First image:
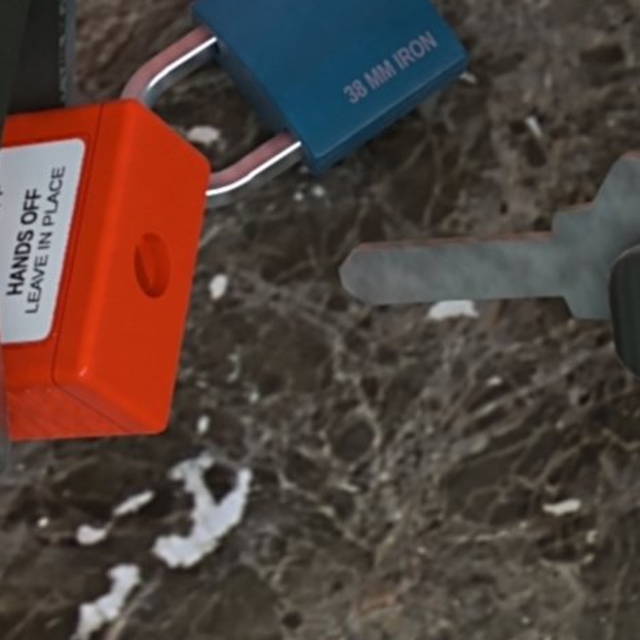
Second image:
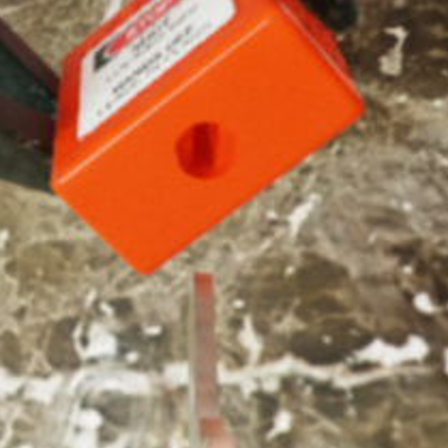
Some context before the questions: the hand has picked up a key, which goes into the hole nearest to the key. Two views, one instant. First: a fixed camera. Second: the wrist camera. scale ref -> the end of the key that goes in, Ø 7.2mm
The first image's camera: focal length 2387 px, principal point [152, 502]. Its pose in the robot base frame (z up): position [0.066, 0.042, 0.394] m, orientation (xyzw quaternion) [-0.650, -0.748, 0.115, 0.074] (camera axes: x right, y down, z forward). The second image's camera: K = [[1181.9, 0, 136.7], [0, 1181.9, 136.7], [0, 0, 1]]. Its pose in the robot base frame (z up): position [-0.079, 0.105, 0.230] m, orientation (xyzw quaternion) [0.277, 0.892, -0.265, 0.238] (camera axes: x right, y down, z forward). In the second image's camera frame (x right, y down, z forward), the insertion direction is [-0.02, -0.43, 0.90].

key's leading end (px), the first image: [344, 275]
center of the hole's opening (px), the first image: [152, 265]
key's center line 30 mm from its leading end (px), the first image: [570, 262]
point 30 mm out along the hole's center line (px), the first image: [358, 245]
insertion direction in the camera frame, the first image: [-0.83, 0.03, 0.56]
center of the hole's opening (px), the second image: [206, 151]
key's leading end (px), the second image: [199, 286]
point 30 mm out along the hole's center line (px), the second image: [227, 273]
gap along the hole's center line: 28.6 mm
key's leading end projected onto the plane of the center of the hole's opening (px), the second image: [184, 168]
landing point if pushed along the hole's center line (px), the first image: [147, 293]
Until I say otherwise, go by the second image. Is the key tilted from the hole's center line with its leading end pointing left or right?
right
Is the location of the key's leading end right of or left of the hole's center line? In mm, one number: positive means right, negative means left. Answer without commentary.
-3.2
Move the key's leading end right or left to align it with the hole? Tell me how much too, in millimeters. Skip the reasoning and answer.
right, 3.2 mm
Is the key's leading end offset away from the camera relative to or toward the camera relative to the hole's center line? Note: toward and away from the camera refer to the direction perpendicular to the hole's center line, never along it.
away
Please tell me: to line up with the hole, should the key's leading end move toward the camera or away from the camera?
toward
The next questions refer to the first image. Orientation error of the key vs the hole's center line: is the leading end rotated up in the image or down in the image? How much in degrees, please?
up, 1°
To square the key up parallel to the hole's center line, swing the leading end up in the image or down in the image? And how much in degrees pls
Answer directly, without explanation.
down, 1°
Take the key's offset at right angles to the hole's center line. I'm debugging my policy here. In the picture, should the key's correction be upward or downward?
Upward
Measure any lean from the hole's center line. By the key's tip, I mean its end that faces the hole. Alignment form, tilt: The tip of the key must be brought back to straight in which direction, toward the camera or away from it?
The tip must be brought back 3° toward the camera.
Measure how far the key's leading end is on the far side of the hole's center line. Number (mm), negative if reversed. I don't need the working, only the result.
-1.7
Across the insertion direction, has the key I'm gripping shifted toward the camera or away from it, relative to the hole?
It has shifted toward the camera.
